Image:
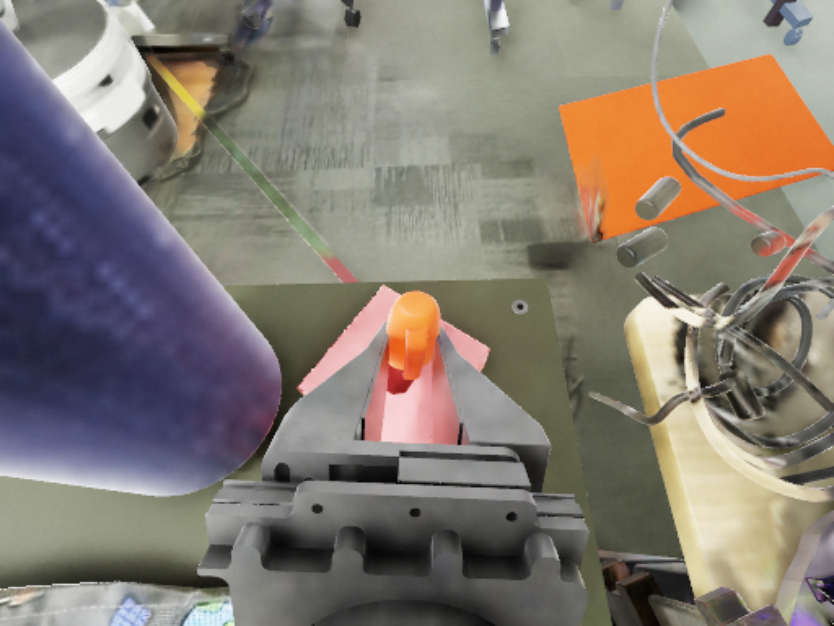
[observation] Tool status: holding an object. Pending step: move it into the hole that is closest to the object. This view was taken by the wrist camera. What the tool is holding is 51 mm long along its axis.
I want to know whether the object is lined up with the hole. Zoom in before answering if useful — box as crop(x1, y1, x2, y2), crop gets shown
crop(310, 260, 480, 430)
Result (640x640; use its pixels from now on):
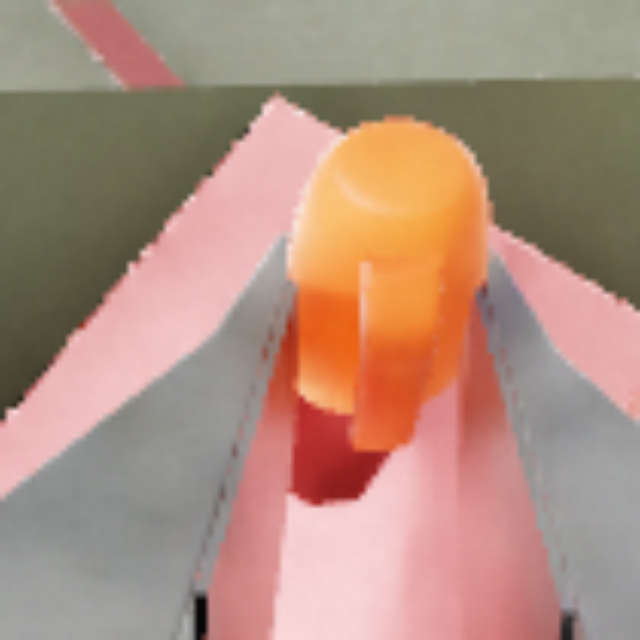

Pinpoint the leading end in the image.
(375, 359)

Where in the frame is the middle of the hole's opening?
(324, 405)

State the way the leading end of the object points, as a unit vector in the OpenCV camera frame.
[-0.07, 0.43, 0.90]

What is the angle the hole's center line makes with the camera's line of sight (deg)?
21°

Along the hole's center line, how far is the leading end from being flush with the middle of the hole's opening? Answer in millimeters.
6.8 mm

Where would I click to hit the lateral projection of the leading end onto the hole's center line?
(321, 385)

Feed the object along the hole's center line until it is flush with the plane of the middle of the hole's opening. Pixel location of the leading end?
(377, 379)

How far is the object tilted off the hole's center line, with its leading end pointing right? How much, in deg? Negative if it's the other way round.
-4

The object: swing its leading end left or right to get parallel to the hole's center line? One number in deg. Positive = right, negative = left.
4

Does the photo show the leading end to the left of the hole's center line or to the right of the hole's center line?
right

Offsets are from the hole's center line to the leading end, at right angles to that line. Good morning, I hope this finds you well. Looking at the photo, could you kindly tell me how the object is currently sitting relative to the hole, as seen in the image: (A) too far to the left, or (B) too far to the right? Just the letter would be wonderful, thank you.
B

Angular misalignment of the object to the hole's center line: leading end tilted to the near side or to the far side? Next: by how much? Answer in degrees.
far side, 3°

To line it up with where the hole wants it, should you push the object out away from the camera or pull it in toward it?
Pull in
